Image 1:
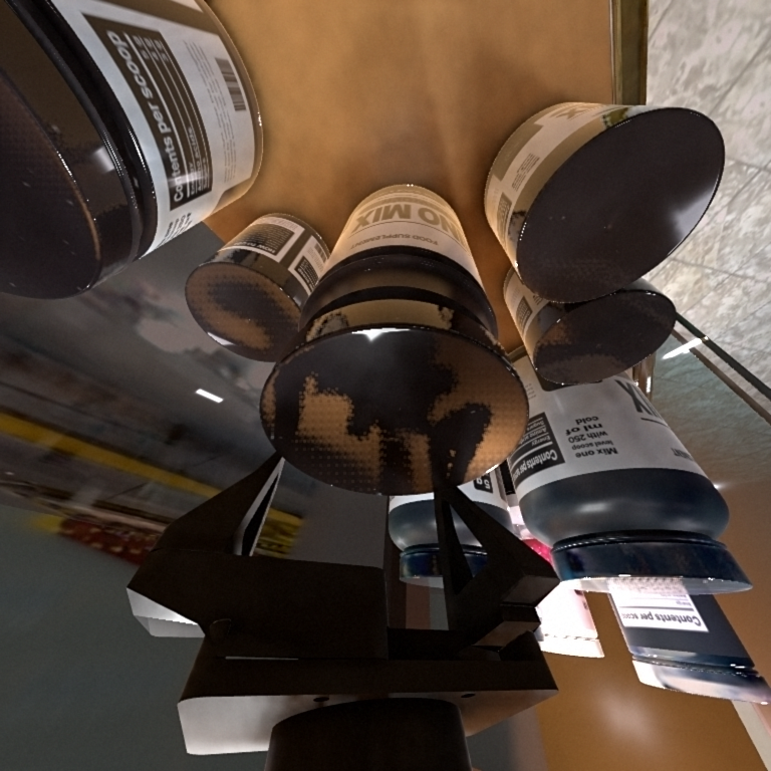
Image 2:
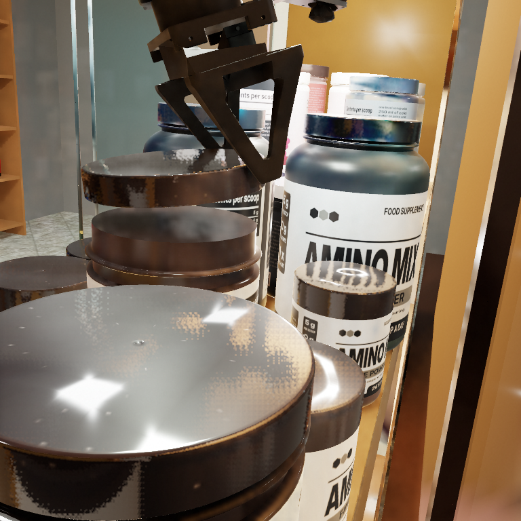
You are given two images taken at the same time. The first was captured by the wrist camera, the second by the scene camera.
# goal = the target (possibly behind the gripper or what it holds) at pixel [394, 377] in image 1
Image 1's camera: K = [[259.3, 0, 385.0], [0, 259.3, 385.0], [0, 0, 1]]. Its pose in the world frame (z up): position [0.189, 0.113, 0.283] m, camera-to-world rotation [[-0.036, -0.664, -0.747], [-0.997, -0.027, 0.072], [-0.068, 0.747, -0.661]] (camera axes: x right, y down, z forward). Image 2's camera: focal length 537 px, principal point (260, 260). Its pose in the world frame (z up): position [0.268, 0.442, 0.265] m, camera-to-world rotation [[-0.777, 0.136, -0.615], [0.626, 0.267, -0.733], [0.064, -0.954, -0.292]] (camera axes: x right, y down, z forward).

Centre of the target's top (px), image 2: (176, 221)
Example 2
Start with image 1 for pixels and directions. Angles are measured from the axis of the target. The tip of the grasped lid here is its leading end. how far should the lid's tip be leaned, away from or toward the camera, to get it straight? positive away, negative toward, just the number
-6°
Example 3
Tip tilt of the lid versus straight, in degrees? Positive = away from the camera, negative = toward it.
+6°
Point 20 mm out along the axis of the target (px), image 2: (176, 193)
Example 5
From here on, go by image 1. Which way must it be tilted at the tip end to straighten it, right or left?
right
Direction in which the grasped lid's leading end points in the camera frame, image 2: [0.04, 0.95, 0.32]
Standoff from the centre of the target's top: 23.7 mm
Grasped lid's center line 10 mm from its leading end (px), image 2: (175, 173)
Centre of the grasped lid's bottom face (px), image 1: (392, 409)
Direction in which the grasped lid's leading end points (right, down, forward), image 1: [0.03, -0.68, 0.74]
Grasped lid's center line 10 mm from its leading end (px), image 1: (392, 424)
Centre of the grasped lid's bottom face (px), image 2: (177, 187)
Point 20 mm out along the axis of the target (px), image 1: (392, 404)
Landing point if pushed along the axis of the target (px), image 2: (176, 221)
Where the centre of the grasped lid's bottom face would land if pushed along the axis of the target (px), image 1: (394, 377)
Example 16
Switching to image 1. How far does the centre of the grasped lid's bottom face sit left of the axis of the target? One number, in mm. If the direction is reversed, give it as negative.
-0.1
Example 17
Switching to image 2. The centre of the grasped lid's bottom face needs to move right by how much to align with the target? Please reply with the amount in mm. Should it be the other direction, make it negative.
-0.2
